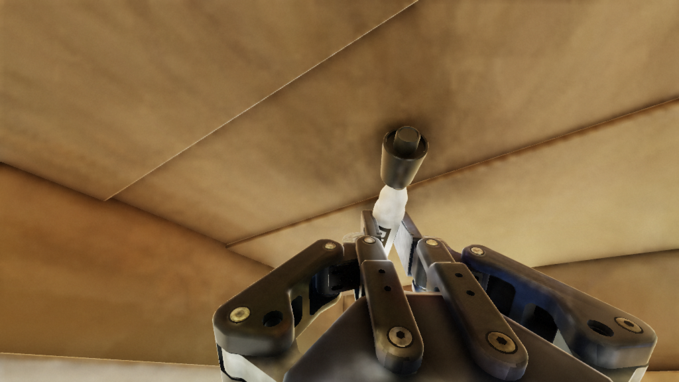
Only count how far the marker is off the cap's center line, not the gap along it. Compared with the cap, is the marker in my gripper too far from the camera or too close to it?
It's too close to the camera.
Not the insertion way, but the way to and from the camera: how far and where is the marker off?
1.7 mm too close to the camera
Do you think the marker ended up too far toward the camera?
Yes
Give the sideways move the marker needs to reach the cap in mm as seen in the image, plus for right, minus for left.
-1.6 mm
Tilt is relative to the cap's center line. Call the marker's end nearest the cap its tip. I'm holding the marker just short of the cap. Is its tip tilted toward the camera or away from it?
Away from the camera.
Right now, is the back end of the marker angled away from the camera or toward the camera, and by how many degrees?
Toward the camera, 4 degrees
